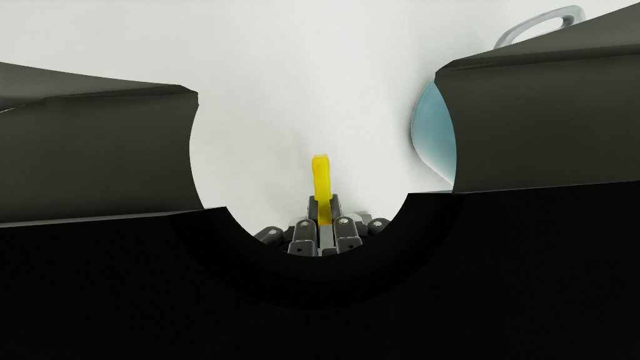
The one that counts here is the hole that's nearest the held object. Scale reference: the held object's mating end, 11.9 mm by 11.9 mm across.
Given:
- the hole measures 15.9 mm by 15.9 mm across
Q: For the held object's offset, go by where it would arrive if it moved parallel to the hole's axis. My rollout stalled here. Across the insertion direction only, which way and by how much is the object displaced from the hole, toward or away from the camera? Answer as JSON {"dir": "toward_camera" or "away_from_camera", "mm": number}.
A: {"dir": "toward_camera", "mm": 3.5}
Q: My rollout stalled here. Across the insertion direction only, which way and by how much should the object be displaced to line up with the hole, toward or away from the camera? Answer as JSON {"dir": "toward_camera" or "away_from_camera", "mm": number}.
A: {"dir": "away_from_camera", "mm": 3.5}
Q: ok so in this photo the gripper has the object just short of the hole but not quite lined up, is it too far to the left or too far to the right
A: too far to the left
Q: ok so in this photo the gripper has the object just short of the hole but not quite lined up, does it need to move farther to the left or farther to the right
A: farther to the right
